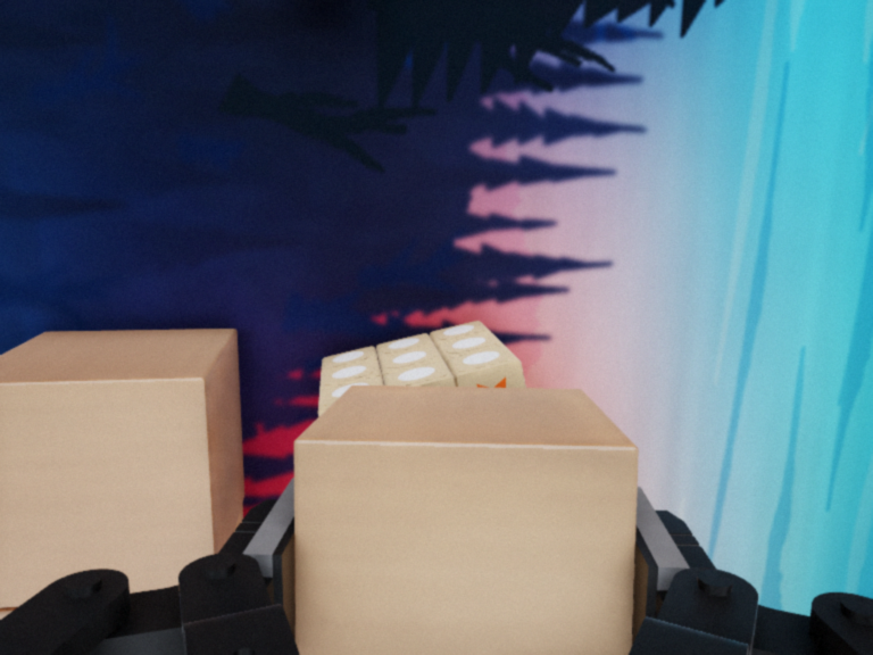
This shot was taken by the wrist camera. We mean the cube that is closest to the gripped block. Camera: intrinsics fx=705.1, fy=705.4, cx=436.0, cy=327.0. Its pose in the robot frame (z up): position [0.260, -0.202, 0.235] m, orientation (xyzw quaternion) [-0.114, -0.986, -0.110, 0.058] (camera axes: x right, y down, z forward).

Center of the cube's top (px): x=442, y=479
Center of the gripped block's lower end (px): x=464, y=500
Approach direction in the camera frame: [-0.14, -0.20, 0.97]
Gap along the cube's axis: 11 mm
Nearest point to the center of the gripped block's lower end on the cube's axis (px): x=448, y=497
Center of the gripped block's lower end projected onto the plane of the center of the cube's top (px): x=457, y=482
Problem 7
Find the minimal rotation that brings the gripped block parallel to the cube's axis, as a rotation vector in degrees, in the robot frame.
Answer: [-9, -9, 0]
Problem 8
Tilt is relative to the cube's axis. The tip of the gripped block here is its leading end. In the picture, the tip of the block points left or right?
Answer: right
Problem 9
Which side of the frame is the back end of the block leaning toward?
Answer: Left
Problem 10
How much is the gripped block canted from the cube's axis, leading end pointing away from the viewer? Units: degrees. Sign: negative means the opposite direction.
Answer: 11
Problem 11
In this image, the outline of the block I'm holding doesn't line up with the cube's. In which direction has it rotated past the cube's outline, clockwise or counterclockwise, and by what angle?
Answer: Clockwise, 13°.
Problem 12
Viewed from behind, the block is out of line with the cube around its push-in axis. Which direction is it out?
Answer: Clockwise
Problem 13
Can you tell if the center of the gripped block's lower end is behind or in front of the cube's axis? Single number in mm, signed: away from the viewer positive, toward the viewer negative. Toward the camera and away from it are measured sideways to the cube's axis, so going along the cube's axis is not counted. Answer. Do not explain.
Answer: 2
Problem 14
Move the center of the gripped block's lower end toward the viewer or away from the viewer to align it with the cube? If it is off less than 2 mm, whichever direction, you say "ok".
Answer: Toward
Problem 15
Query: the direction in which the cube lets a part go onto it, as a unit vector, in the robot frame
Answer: [0.00, 0.00, -1.00]
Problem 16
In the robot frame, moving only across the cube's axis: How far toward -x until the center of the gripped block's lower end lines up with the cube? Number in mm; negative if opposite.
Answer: -4
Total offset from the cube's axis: 4 mm
